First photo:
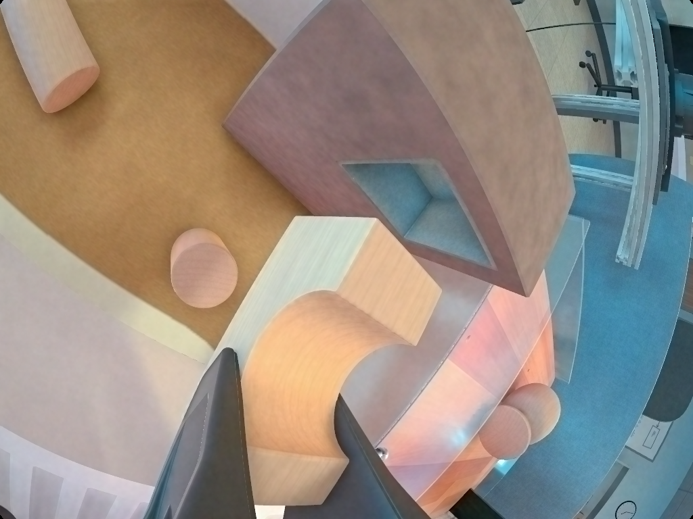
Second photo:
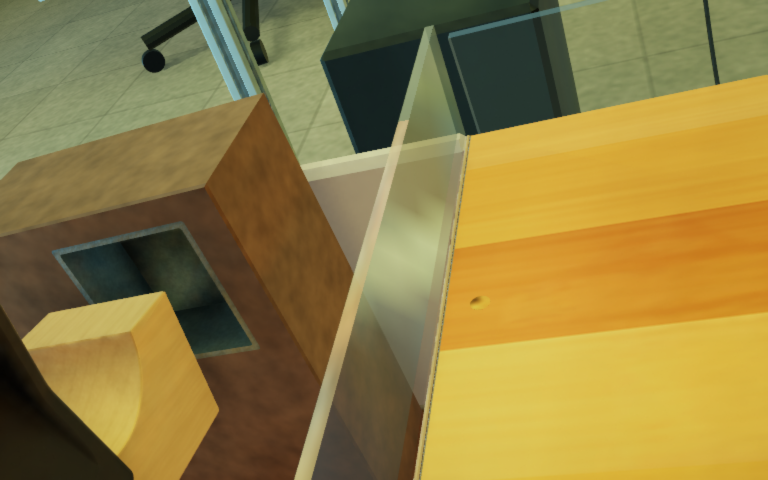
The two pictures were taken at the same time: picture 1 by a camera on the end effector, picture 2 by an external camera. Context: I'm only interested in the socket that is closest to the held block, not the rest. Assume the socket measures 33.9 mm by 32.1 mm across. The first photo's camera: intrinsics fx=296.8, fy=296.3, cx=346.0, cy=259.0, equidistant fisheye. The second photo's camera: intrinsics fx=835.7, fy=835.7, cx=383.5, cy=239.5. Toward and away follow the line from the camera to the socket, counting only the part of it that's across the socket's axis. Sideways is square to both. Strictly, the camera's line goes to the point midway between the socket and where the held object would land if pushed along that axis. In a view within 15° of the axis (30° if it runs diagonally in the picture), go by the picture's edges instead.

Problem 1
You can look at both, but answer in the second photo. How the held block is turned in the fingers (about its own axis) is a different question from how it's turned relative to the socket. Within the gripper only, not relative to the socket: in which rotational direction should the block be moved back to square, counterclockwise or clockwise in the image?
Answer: Counterclockwise
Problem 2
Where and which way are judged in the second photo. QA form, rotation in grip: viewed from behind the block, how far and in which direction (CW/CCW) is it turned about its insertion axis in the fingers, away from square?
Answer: 4.6° CW
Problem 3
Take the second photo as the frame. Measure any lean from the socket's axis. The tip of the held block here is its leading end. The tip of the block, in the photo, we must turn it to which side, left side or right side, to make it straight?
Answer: left
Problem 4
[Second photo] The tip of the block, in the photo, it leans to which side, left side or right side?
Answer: right
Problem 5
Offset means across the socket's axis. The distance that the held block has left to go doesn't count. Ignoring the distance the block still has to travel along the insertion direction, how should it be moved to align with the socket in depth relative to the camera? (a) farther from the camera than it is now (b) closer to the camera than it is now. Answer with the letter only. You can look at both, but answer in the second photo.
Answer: b
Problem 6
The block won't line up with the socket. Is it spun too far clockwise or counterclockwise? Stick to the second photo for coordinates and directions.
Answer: It's spun 2.0° too far clockwise.
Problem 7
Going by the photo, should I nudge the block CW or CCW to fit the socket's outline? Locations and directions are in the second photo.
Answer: Nudge it 2.0° CCW.
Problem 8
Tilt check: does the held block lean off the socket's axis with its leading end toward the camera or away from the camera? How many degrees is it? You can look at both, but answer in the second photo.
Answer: 9.0 deg away
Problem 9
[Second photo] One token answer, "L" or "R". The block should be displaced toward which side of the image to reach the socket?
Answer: L
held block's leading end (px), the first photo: (367, 250)
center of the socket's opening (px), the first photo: (414, 211)
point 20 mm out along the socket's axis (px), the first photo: (366, 276)
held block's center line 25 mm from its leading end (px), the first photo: (315, 342)
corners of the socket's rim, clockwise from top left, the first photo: (340, 164), (435, 163), (492, 266), (403, 238)
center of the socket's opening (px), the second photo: (157, 300)
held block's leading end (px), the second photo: (135, 361)
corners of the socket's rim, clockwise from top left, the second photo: (59, 255), (180, 227), (253, 345), (138, 363)
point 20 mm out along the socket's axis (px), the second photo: (119, 365)
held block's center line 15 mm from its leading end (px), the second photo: (101, 405)
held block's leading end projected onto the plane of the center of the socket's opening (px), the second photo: (162, 315)
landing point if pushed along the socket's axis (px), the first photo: (401, 206)
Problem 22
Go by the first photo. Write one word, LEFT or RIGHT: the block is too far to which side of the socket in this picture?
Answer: LEFT
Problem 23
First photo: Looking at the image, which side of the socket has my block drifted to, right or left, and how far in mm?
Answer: Left, 3.4 mm
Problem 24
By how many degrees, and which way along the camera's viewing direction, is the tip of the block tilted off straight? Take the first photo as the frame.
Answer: 6.1° away from the camera
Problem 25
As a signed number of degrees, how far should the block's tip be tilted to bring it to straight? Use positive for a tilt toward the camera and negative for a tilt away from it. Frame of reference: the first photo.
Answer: +6.1°
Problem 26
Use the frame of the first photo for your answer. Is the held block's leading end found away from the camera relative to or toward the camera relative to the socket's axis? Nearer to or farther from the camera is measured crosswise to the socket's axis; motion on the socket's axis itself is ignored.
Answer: away
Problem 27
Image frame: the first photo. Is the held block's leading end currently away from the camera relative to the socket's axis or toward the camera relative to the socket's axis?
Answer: away
